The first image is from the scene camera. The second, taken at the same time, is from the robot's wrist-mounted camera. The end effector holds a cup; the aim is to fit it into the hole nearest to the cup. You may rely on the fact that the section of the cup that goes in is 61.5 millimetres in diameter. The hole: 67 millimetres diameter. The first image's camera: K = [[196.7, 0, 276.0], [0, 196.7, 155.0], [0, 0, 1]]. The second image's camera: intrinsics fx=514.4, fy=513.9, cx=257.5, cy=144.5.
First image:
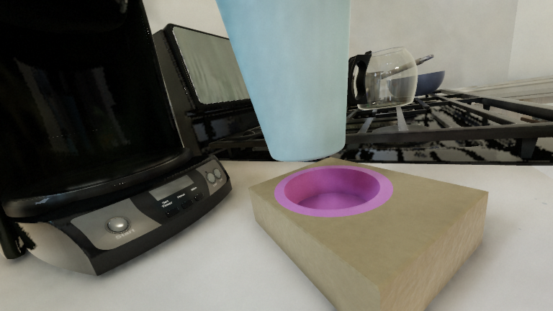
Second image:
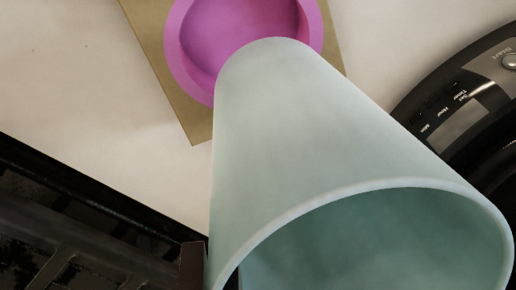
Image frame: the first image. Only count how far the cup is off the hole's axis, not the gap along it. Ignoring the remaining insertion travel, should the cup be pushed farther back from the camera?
No.

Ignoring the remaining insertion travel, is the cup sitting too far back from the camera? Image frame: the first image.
Yes.
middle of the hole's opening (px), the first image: (328, 184)
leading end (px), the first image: (306, 150)
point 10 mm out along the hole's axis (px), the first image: (327, 172)
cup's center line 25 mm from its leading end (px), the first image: (301, 117)
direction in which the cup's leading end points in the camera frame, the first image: [0.19, 0.95, 0.26]
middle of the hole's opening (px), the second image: (245, 43)
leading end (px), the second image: (270, 89)
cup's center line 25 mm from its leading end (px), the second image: (282, 115)
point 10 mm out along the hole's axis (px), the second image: (248, 51)
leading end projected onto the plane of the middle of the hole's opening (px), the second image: (262, 66)
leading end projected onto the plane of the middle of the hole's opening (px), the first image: (310, 180)
